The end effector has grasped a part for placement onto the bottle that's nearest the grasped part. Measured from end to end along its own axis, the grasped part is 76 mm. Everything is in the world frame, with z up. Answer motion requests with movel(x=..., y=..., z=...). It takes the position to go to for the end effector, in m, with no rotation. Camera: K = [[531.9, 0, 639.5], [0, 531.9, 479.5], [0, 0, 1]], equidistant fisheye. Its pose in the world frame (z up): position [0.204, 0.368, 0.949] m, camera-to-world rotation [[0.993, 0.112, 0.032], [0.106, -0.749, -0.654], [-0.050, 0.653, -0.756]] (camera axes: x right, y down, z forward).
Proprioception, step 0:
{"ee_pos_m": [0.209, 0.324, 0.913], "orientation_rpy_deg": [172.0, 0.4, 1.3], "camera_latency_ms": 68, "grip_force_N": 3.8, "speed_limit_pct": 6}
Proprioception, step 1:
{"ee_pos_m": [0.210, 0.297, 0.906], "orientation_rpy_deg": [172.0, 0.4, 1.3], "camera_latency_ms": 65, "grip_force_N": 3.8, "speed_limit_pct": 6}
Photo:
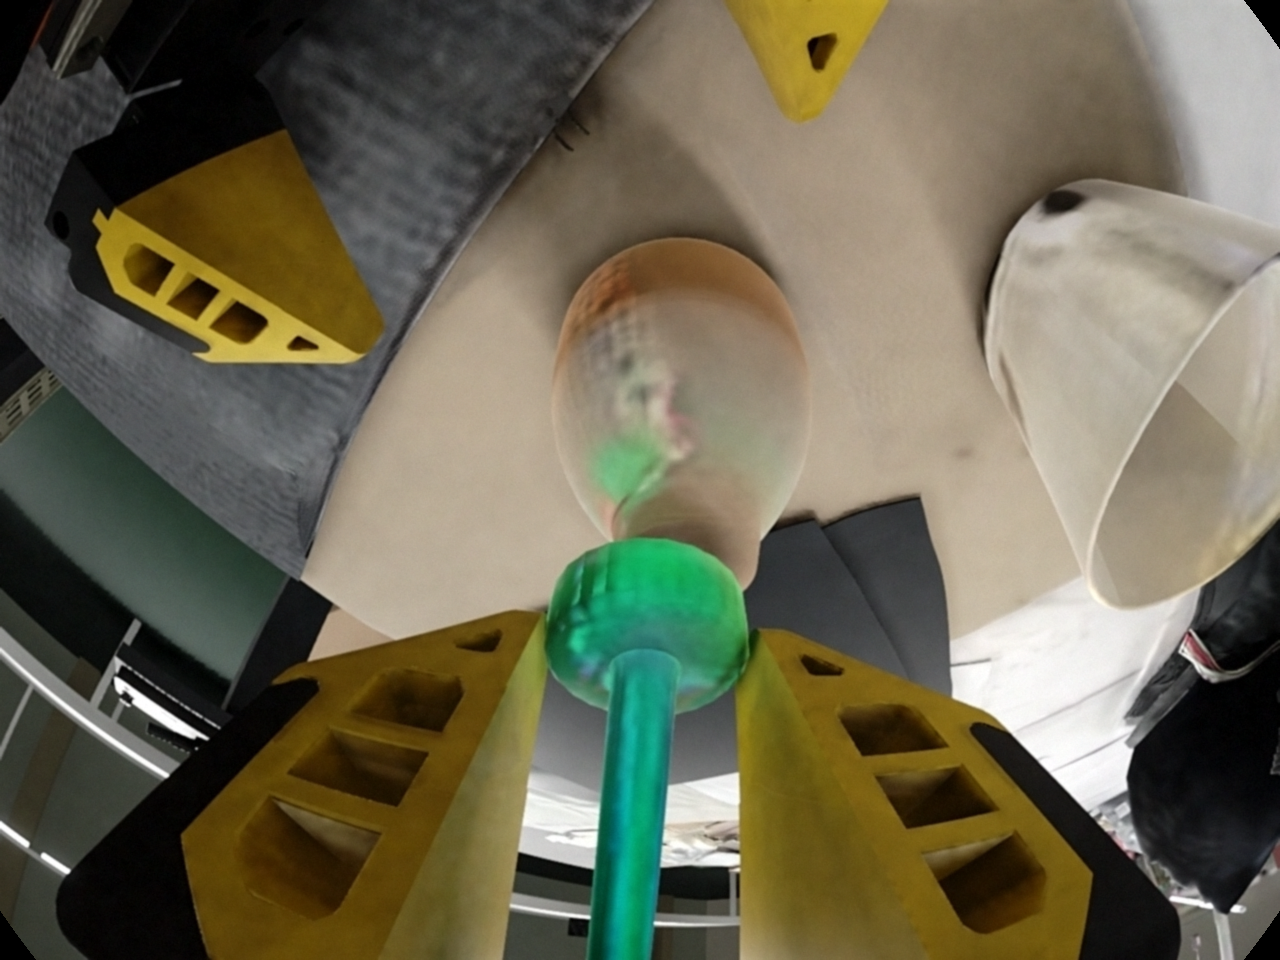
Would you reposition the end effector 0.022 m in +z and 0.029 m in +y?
movel(x=0.210, y=0.326, z=0.928)
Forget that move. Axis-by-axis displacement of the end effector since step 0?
[0.001, -0.027, -0.007]
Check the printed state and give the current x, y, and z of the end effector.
[0.210, 0.297, 0.906]
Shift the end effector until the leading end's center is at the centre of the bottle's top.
movel(x=0.216, y=0.300, z=0.899)
